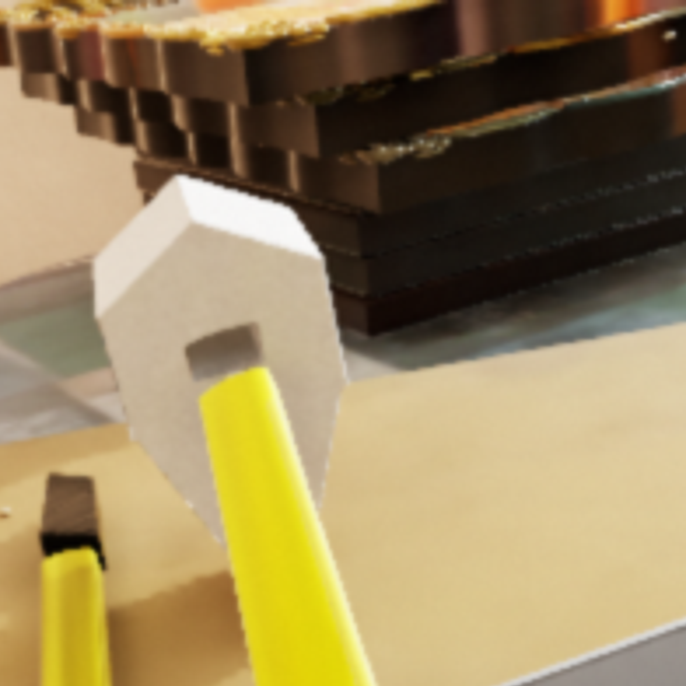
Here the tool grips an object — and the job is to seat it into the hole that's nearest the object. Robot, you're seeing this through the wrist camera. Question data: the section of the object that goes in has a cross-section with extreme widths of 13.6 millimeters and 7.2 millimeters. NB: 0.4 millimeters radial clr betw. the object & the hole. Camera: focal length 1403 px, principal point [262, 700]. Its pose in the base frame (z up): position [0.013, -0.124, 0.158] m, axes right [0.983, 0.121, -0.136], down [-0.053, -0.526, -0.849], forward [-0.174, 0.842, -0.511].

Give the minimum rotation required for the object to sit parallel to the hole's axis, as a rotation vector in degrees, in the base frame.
[-7, -2, 0]
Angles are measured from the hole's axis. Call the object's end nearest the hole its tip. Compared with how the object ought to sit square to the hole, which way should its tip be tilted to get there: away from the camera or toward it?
Away from the camera
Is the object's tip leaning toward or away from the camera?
It's leaning toward the camera.
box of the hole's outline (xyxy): [185, 323, 264, 381]
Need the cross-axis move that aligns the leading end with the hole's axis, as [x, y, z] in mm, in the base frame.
[0.1, 0.0, 0.9]
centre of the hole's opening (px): [225, 351]
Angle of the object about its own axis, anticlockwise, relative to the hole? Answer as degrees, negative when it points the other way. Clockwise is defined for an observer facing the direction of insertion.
13
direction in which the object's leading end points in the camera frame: [-0.12, -0.60, 0.79]
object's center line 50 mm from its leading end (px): [275, 545]
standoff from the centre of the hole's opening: 22 mm
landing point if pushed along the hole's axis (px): [225, 356]
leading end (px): [237, 394]
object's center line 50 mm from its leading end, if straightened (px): [272, 505]
